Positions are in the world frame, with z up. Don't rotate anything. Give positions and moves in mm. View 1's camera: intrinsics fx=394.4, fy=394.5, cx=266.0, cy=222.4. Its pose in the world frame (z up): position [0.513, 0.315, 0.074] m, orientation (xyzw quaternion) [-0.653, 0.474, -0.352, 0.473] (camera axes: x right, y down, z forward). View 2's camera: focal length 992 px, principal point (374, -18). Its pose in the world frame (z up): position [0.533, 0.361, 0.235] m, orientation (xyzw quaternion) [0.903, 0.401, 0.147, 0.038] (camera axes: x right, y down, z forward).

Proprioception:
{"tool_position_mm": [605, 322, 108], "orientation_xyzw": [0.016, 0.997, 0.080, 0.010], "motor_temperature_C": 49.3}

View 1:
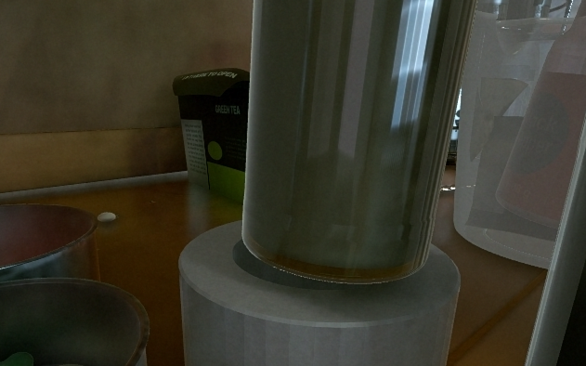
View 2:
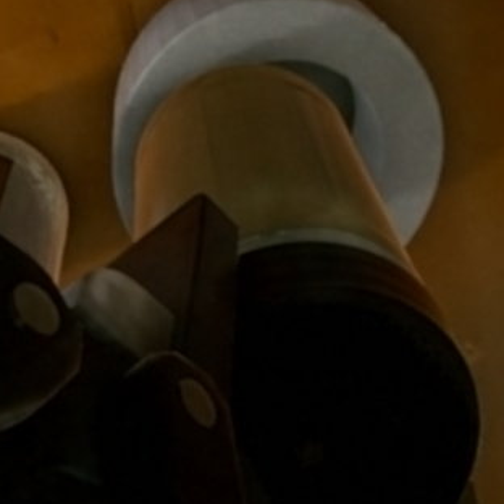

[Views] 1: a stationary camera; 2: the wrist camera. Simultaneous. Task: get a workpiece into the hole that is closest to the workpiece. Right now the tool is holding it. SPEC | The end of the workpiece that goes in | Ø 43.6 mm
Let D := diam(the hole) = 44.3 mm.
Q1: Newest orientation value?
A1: [0.016, 0.997, 0.080, 0.010]
